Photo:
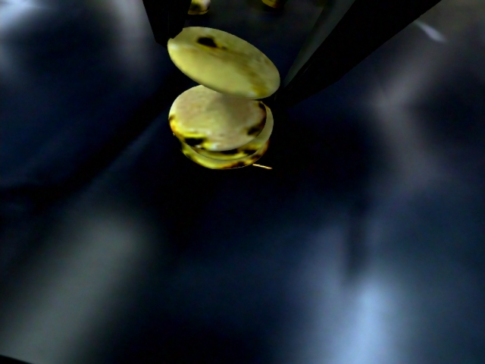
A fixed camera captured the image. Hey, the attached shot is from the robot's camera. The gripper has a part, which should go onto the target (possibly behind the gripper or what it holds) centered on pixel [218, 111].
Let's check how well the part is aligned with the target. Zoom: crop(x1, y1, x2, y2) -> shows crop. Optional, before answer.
crop(120, 0, 310, 190)
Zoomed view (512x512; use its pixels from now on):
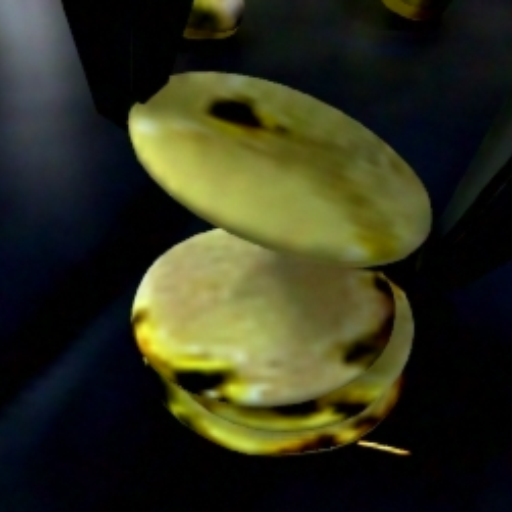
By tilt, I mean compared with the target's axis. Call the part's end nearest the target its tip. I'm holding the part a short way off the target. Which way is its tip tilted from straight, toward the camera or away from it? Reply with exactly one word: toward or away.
toward
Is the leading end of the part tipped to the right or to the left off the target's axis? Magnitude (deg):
left, 16.5°
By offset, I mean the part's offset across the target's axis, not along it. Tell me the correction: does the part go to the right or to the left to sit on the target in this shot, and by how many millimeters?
To the left, 2.6 millimeters
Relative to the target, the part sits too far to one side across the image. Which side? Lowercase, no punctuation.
right
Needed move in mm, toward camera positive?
1.0 mm
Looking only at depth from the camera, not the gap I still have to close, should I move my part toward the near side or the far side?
Toward the near side.
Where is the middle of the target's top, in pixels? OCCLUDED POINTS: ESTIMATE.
[266, 299]
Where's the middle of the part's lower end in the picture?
[285, 180]
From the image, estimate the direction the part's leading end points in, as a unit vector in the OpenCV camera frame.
[-0.33, 0.58, 0.74]
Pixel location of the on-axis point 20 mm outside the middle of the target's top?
[260, 144]
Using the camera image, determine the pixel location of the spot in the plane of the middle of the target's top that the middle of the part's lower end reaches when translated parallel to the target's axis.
[286, 294]
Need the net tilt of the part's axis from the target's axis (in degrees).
17.2°
